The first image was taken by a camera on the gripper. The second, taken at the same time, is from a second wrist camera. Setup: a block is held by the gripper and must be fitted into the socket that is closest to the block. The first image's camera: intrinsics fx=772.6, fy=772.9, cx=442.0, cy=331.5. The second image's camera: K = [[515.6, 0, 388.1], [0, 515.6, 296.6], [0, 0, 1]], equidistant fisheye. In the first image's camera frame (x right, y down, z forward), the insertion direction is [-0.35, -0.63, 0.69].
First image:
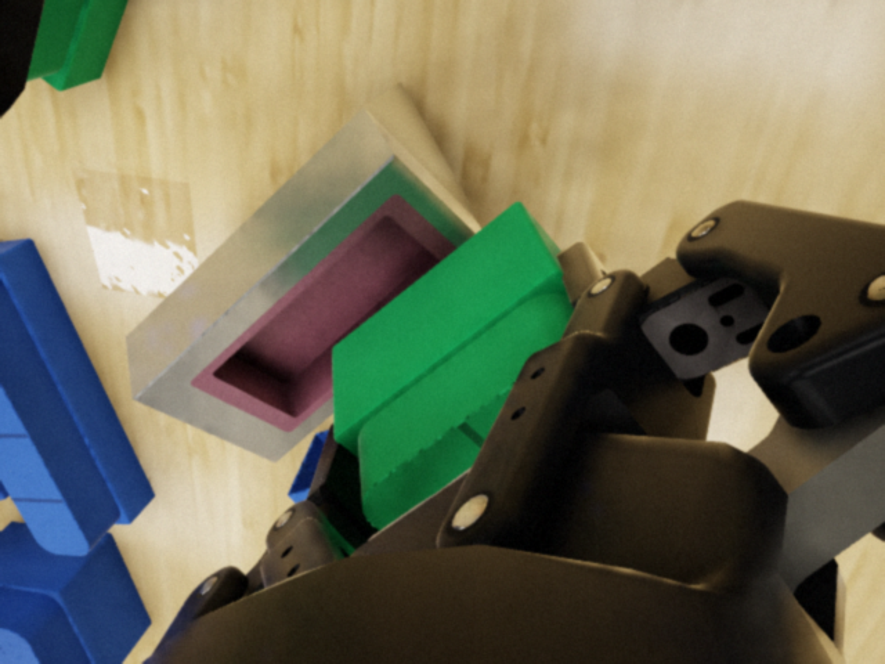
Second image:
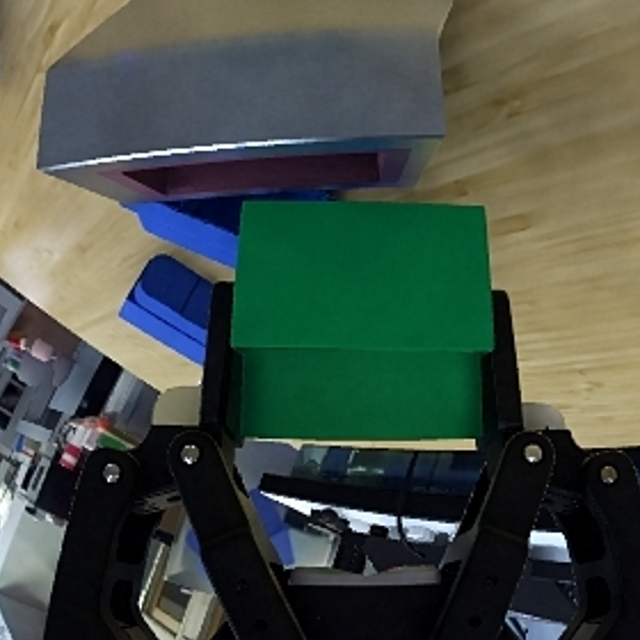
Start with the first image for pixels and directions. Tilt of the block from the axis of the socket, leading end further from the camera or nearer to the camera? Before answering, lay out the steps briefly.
If it were straight, the block would be seen about 46° from end-on
It's seen about 32° from end-on
Its rear end leans 46 - 32 = 14° nearer to the camera, so its leading end points further from the camera
Final answer: Further

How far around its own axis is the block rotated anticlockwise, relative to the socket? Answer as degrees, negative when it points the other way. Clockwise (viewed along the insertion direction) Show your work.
Across its leading end, its midline runs from [369, 383] to [554, 241]
Matched to the socket, that would run from [371, 385] to [552, 240]
So it's rolled about 1° clockwise
Final answer: -1

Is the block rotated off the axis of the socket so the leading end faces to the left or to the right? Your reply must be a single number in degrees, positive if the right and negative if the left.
+9

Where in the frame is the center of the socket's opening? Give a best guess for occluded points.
[337, 324]

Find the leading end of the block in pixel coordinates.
[458, 315]

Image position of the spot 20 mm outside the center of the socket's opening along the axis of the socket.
[357, 374]

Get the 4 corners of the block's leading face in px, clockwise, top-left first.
[329, 349], [518, 198], [586, 281], [406, 416]

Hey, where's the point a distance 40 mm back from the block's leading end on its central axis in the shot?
[485, 406]

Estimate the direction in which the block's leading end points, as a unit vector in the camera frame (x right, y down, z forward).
[-0.13, -0.52, 0.84]

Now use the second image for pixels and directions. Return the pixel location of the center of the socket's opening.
[258, 175]

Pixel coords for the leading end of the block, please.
[362, 225]

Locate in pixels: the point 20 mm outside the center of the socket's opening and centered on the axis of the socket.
[259, 252]

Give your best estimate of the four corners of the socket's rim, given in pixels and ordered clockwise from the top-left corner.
[119, 172], [386, 152], [379, 182], [164, 195]

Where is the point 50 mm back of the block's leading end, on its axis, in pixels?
[361, 407]

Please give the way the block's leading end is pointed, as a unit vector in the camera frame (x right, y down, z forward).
[-0.01, -0.96, 0.27]

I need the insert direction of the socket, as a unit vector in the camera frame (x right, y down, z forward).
[-0.05, -1.00, -0.01]

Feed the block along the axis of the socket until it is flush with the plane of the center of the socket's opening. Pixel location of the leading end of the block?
[360, 181]

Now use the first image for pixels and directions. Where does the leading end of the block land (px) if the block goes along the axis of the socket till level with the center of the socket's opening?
[441, 287]
